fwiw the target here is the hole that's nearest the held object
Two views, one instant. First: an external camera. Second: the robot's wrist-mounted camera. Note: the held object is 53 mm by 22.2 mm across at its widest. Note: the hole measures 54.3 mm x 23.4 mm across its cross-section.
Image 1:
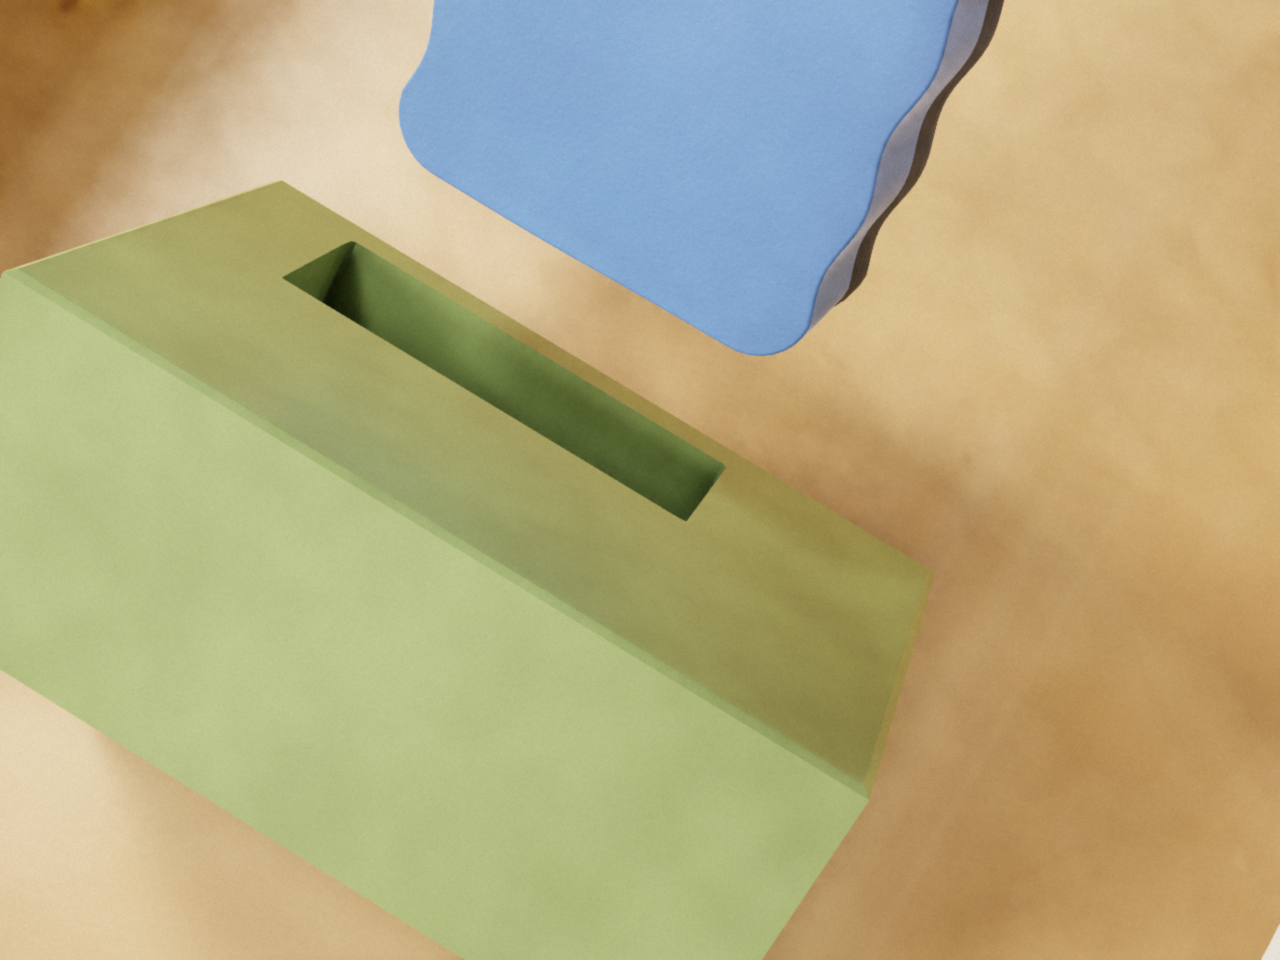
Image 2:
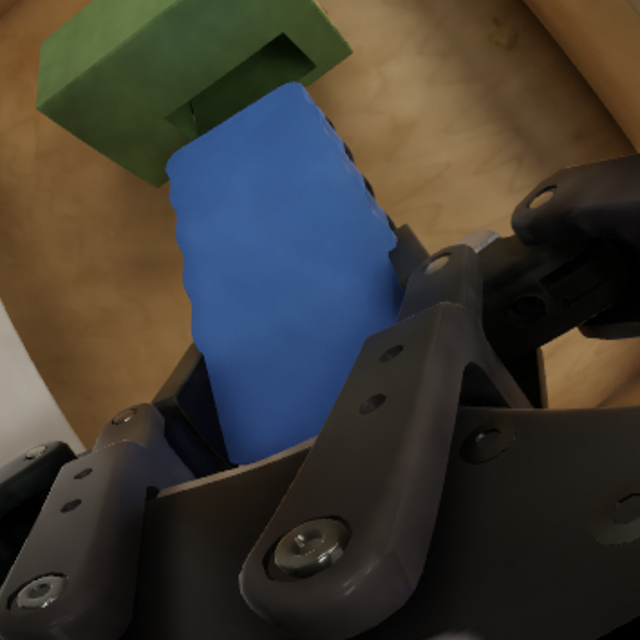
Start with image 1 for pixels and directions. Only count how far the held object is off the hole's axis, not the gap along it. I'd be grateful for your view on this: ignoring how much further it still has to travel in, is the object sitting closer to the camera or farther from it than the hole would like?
closer
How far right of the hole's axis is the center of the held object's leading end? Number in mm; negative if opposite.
3.0
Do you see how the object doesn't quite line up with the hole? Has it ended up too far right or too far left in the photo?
It's ended up too far right.
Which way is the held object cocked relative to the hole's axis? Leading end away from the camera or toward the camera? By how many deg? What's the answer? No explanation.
Away, 8.8 degrees
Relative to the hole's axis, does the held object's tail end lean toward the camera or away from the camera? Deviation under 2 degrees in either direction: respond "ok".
Toward
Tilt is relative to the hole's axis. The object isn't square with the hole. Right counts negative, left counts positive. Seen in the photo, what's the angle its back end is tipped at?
3.9°
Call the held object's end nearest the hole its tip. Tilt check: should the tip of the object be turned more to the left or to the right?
left
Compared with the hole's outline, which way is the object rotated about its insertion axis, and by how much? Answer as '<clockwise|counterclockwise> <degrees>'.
clockwise 5.7
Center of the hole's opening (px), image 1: (510, 373)
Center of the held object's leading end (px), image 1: (612, 236)
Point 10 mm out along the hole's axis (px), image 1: (548, 302)
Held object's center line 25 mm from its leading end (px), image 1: (700, 39)
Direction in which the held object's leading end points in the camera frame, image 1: [-0.38, 0.78, 0.50]
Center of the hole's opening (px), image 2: (240, 93)
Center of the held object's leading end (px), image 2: (247, 137)
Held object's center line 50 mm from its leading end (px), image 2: (287, 248)
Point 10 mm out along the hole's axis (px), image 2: (248, 111)
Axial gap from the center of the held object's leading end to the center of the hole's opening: 21.1 mm
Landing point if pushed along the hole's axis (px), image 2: (231, 96)
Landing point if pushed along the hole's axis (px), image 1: (529, 390)
